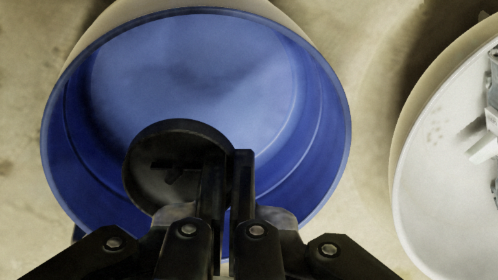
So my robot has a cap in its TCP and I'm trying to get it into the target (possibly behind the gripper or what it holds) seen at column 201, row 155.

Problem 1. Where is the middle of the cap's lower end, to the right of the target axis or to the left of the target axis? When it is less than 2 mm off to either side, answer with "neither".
left

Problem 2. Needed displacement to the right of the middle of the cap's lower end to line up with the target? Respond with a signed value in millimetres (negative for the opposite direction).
6.6

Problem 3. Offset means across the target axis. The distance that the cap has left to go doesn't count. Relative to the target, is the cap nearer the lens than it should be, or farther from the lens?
Nearer

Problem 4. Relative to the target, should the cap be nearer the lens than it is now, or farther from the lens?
Farther

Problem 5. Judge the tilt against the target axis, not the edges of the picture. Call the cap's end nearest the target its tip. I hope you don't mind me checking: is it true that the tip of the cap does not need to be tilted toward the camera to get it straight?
No

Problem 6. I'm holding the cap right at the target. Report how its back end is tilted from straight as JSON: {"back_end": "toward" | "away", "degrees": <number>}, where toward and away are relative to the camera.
{"back_end": "toward", "degrees": 2}

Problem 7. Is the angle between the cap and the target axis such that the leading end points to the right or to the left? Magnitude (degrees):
8° right

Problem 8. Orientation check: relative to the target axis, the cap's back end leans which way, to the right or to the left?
left

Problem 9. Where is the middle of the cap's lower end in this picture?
(183,166)

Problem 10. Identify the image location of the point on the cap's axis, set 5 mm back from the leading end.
(181,175)

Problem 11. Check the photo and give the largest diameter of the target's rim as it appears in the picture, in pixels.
298

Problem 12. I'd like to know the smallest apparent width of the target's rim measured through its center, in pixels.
246

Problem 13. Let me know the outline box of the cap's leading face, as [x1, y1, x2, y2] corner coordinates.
[126, 117, 240, 211]

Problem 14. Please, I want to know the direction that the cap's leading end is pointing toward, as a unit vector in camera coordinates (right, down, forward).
[0.01, -0.52, 0.85]

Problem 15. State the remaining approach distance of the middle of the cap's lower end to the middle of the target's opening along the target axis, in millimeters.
6.5 mm

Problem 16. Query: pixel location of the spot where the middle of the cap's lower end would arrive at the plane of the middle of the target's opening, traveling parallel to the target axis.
(182,155)

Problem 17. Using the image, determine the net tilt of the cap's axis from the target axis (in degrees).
9
